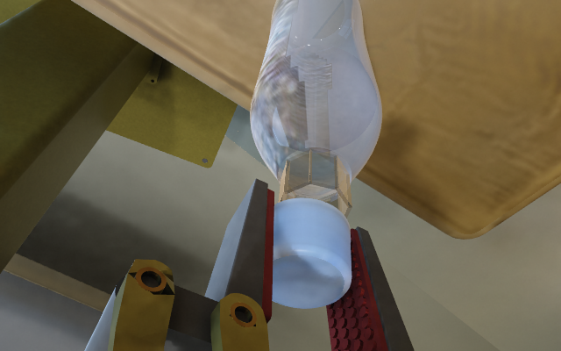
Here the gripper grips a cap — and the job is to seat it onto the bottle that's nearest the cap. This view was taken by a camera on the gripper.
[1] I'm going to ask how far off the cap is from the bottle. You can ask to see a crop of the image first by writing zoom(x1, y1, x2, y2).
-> zoom(240, 130, 400, 290)
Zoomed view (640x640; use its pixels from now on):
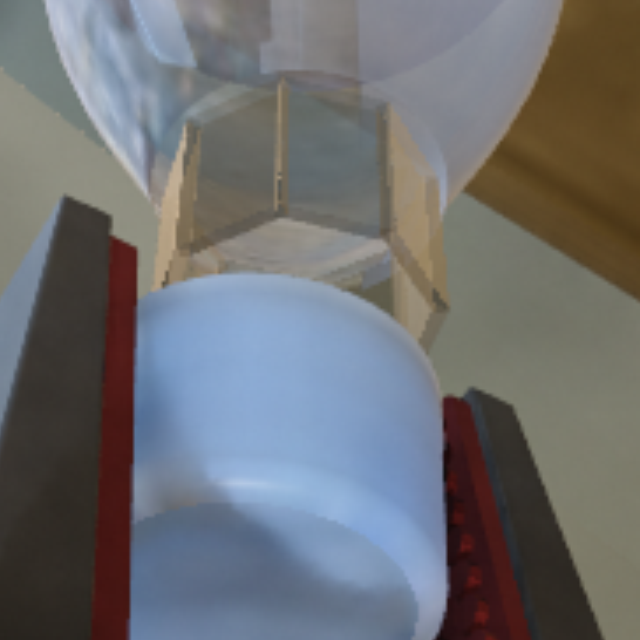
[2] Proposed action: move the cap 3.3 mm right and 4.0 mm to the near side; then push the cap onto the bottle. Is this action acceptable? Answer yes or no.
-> Yes. It's already straight, so go ahead.
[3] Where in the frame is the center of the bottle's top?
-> (297, 321)
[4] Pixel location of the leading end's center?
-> (256, 399)
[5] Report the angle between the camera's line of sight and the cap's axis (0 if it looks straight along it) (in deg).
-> 46.7
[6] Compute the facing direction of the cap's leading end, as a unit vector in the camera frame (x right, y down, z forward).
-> [0.08, -0.63, 0.77]
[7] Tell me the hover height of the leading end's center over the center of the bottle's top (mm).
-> 6.0
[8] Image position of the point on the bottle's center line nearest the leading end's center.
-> (296, 368)
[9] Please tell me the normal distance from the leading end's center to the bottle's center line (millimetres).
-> 5.2
